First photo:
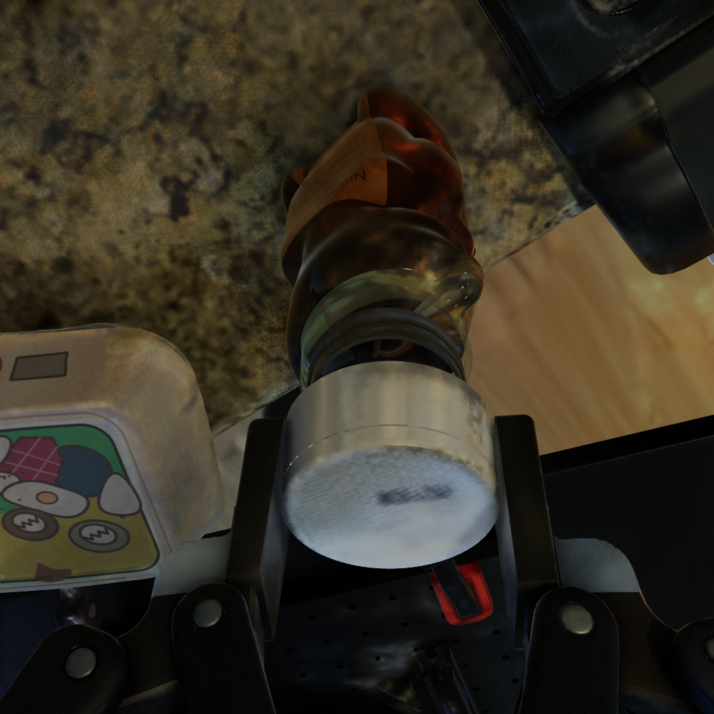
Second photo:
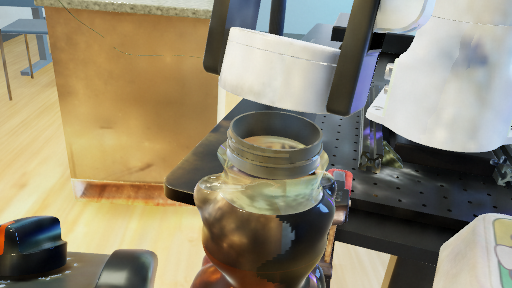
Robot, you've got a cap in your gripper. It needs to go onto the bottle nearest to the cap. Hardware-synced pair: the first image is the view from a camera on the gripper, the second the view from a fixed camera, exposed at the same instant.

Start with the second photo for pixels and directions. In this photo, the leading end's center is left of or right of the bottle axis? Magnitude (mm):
Left, 1 mm
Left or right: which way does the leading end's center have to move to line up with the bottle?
Right
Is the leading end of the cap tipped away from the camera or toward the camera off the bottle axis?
Toward
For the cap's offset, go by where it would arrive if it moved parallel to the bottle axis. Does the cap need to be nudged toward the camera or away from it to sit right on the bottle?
Away from it
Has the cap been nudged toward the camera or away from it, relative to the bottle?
Toward it
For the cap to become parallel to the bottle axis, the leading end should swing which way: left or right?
Right
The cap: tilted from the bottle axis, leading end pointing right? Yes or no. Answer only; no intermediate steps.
No
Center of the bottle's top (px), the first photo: (386, 402)
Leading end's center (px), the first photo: (388, 432)
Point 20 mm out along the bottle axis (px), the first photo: (390, 463)
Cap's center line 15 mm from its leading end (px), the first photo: (389, 495)
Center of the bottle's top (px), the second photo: (276, 128)
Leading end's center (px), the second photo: (277, 96)
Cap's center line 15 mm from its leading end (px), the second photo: (288, 51)
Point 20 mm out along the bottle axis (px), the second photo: (282, 74)
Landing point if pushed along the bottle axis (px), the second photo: (274, 130)
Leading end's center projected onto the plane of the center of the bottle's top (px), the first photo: (386, 396)
